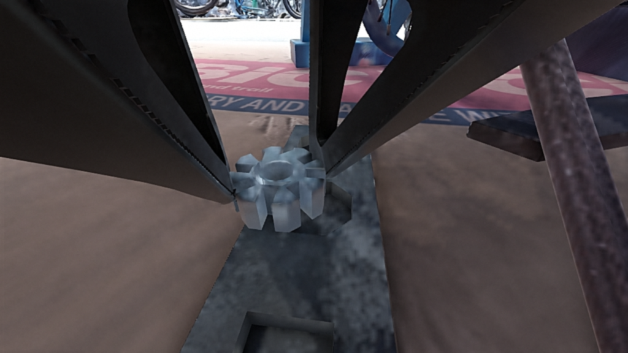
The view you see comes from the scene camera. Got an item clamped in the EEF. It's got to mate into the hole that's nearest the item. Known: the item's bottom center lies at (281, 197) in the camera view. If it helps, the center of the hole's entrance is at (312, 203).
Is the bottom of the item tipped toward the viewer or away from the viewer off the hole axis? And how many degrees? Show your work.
If it were straight, the item would be seen about 51° from end-on
It's seen about 48° from end-on
Its top leans 51 - 48 = 3° toward the viewer, so its bottom points away from the viewer
Answer: Away, 3°
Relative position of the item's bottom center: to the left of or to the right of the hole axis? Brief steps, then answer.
Bottom at (281, 197), hole at (312, 203)
Gap along the axis ≈ 9.5 mm
Pushed straight in, it lands at (283, 217)
Its miss has a component of 30.3 px to the left
Scale that way ≈ 2.58 px/mm
Offset = 30.3 / 2.58 = 11.7 mm
Answer: Left
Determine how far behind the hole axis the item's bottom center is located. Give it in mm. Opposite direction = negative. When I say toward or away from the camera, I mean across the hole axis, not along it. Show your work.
Bottom at (281, 197), hole at (312, 203)
Gap along the axis ≈ 9.5 mm
Pushed straight in, it lands at (283, 217)
Its miss has a component of 11.0 px toward the viewer
Scale that way ≈ 1.76 px/mm
Offset = 11.0 / 1.76 = 6.2 mm
Answer: -6.2
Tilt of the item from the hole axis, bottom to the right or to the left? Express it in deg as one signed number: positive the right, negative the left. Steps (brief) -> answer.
Bottom at (281, 197)
10 mm back along its center line: (278, 175)
If it were straight, that would be at (278, 174)
The difference has a component of 0.2 px to the right
At about 3.08 px/mm, that's 0.2 / 3.08 = 0.1 mm
Its top leans asin(0.1 / 10) = 1° that way, so its bottom points to the left
Answer: -1
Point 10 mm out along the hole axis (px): (312, 183)
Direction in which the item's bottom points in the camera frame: [0.00, 0.80, 0.60]
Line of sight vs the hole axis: 49°
